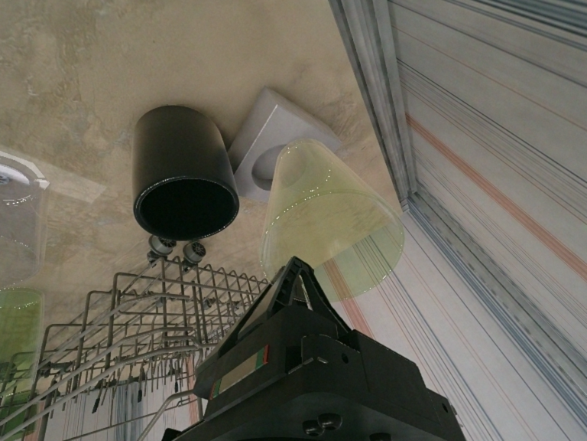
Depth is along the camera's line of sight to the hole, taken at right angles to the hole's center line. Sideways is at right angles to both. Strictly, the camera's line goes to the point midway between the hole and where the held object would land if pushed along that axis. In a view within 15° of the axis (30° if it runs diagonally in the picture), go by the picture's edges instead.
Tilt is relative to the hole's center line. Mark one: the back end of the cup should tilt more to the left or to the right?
right
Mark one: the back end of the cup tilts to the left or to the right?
left
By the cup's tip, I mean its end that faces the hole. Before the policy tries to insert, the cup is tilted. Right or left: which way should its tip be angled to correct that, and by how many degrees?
Left, 6 degrees
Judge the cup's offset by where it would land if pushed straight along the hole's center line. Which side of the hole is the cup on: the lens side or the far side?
the lens side
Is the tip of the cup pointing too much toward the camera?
No
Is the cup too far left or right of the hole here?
right
